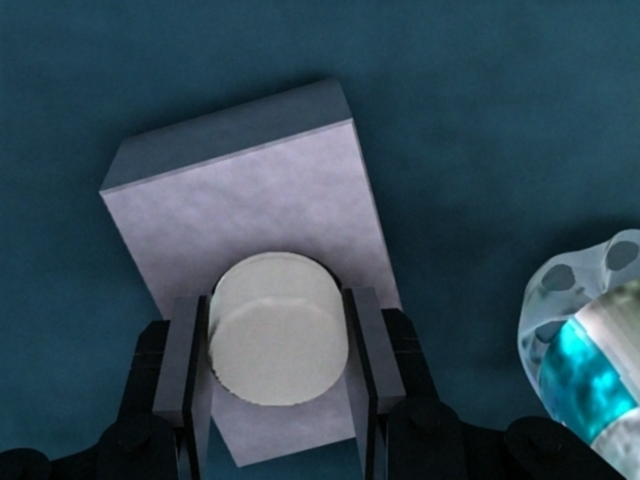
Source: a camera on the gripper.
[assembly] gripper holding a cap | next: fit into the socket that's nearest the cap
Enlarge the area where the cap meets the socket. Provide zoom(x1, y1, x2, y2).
zoom(170, 160, 400, 390)
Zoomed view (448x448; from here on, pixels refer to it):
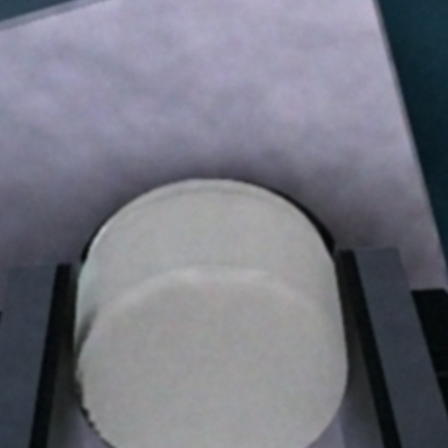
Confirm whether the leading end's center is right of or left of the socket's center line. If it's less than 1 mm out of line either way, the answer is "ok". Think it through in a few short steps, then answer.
Leading end at (208, 282), socket at (211, 293)
Gap along the axis ≈ 0.6 mm
Pushed straight in, it lands at (208, 280)
Its miss has a component of 2.3 px left
Scale that way ≈ 8.21 px/mm
Offset = 2.3 / 8.21 = 0.3 mm
Answer: ok
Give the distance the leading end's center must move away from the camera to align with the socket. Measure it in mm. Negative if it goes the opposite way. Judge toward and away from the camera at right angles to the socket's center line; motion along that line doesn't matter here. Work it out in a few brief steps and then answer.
Leading end at (208, 282), socket at (211, 293)
Gap along the axis ≈ 0.6 mm
Pushed straight in, it lands at (208, 280)
Its miss has a component of 13.9 px towards the camera
Scale that way ≈ 6.66 px/mm
Offset = 13.9 / 6.66 = 2.1 mm
Answer: 2.1
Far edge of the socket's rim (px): (216, 397)
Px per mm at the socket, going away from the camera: 6.6
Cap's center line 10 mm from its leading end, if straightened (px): (210, 333)
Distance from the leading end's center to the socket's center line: 2.1 mm
